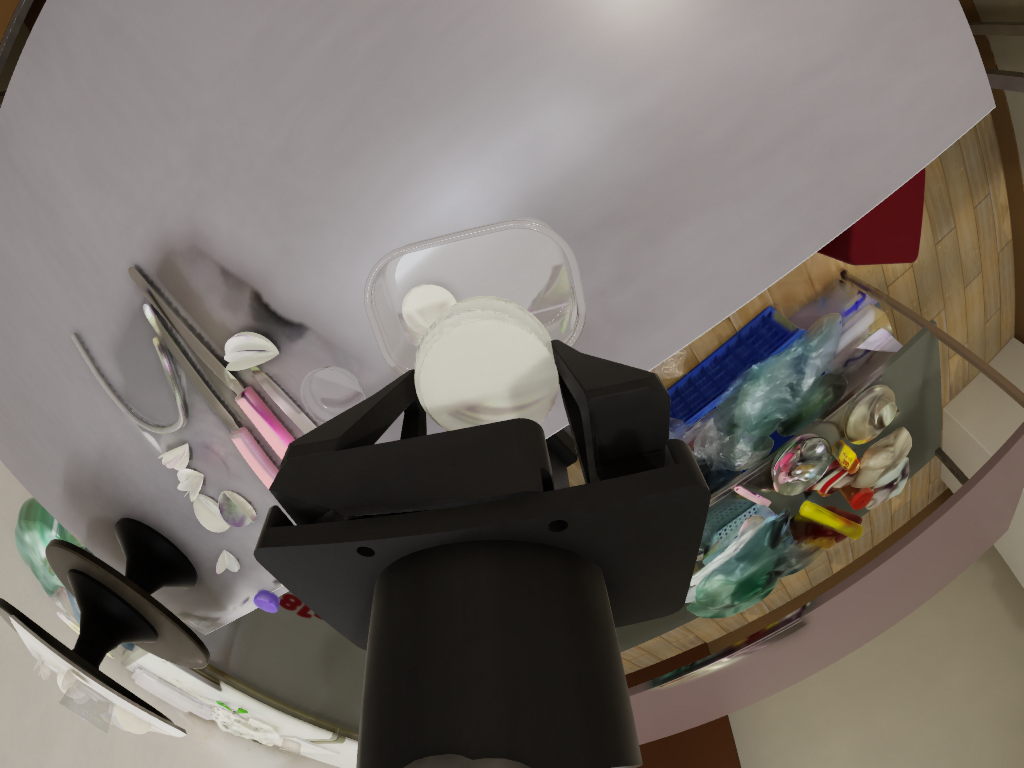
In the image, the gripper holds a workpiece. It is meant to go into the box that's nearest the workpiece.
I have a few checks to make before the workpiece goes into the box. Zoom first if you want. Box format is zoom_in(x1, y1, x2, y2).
zoom_in(290, 140, 690, 540)
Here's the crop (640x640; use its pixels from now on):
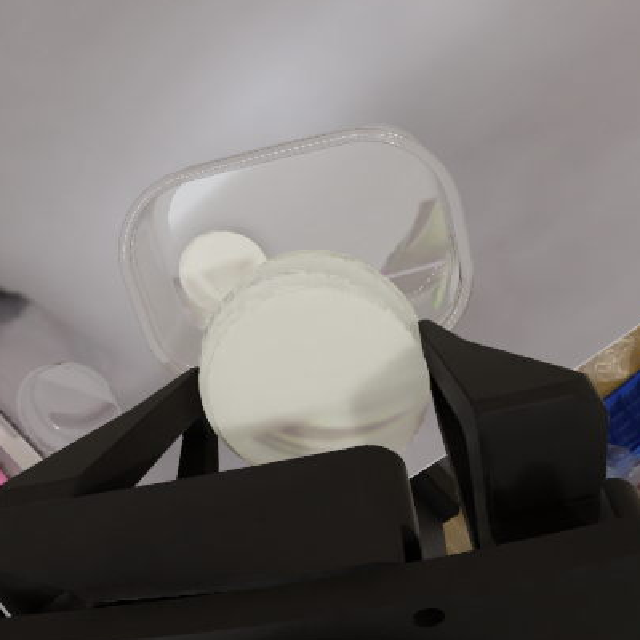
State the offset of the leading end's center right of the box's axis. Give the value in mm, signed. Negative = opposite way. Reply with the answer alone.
10.0
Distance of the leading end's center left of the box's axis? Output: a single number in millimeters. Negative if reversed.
-10.0
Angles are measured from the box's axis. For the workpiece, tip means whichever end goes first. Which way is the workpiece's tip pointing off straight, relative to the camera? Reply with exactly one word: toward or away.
away
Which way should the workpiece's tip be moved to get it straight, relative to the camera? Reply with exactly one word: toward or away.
toward
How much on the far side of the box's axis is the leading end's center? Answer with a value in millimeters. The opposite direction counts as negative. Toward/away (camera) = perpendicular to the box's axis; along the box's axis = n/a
-18.0
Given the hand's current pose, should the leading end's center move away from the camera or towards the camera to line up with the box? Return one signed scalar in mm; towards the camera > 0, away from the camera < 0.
-18.0
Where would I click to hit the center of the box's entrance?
(293, 272)
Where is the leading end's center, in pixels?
(316, 339)
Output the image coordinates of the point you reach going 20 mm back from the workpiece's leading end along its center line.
(313, 371)
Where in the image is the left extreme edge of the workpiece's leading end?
(220, 327)
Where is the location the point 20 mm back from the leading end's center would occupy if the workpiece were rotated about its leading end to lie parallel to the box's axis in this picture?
(313, 376)
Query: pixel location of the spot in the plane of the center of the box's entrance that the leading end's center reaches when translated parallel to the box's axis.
(324, 233)
